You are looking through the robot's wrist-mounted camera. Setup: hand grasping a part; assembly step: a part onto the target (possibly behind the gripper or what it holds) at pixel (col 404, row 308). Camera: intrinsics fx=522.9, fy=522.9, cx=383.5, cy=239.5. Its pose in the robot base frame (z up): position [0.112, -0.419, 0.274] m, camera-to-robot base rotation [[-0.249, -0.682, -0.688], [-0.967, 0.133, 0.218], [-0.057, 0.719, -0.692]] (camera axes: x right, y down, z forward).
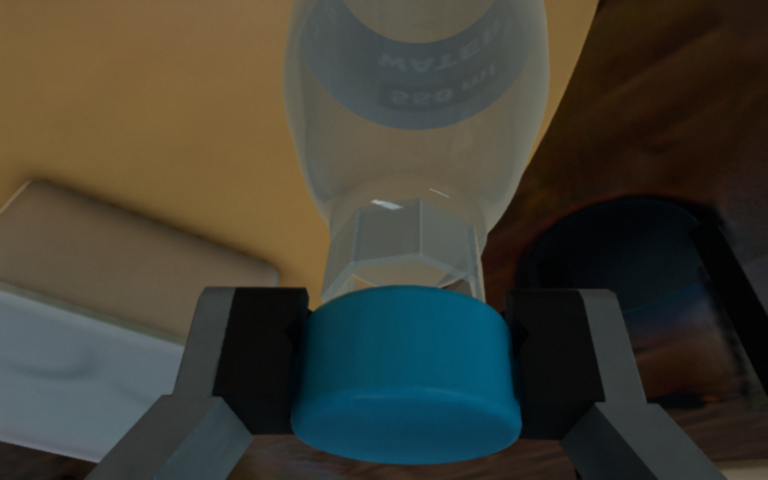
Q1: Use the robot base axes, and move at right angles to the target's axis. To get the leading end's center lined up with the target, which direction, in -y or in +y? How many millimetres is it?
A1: 0.2 mm -y

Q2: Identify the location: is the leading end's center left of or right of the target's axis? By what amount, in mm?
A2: 0.4 mm right

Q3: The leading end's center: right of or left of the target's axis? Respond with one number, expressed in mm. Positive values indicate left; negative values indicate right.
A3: -0.4

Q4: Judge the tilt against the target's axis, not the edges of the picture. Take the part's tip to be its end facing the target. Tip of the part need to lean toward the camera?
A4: No

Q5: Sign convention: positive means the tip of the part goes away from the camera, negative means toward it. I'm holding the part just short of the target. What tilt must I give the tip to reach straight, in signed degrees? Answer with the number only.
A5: 7

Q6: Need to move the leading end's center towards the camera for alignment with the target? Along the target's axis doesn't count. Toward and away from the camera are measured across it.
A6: yes

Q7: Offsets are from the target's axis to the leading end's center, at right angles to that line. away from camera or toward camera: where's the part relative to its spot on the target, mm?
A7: away from camera, 2.2 mm

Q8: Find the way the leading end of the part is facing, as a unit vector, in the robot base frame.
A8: [0.13, -0.01, -0.99]

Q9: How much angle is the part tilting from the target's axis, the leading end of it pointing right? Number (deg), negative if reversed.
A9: -1

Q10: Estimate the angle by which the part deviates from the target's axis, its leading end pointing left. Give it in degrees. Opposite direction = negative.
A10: 1

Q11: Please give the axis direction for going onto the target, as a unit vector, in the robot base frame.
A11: [0.00, 0.00, -1.00]

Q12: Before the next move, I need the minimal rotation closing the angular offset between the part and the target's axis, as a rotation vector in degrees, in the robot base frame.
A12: [0, 7, 0]
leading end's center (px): (405,335)
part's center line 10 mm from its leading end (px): (405,400)
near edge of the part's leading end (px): (408,280)
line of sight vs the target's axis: 54°
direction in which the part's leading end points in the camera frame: [0.03, -0.80, 0.60]
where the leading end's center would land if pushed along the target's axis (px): (406,317)
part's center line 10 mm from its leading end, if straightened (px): (403,397)
